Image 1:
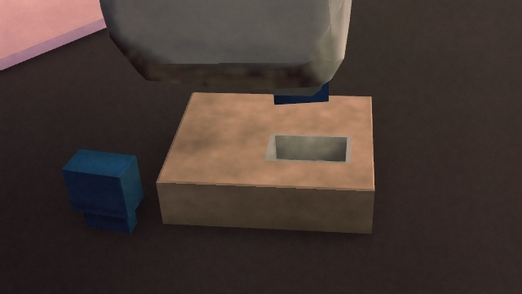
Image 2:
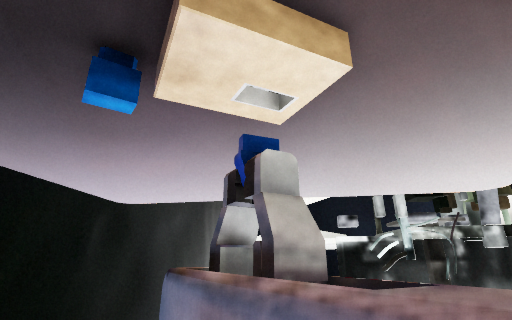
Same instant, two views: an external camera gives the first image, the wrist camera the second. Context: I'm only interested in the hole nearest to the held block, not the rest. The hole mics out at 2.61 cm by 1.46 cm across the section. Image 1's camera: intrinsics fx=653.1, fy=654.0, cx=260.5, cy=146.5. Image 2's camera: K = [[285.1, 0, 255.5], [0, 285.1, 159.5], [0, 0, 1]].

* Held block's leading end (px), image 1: [301, 98]
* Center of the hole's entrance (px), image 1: [309, 148]
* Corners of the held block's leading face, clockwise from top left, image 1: [273, 94], [327, 91], [329, 101], [274, 104]
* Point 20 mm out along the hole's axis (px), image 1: [308, 98]
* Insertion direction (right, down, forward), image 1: [0.04, 0.82, 0.57]
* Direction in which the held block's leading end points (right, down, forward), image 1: [0.07, 0.82, 0.57]
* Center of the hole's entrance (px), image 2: [264, 98]
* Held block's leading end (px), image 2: [259, 138]
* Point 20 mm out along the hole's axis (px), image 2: [265, 136]
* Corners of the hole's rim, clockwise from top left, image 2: [246, 84], [295, 97], [279, 111], [234, 100]
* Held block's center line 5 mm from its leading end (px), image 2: [258, 148]
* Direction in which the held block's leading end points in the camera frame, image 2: [0.01, -0.94, 0.34]
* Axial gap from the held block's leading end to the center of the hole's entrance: 2.11 cm
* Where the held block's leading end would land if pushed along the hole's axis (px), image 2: [258, 99]
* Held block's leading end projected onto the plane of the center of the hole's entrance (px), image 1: [301, 150]
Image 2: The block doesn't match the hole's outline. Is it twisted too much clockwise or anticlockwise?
anticlockwise
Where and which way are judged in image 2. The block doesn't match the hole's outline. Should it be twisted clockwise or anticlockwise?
clockwise
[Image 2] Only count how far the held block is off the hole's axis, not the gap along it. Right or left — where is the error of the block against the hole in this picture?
Left
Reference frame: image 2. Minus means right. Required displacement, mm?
-3.0 mm
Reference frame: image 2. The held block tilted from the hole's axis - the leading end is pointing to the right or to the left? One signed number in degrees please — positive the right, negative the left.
1.2
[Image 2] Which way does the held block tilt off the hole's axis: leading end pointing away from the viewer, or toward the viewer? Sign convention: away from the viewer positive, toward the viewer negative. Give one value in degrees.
0.5
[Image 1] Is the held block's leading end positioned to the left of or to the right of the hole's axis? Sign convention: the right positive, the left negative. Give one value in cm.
-0.25
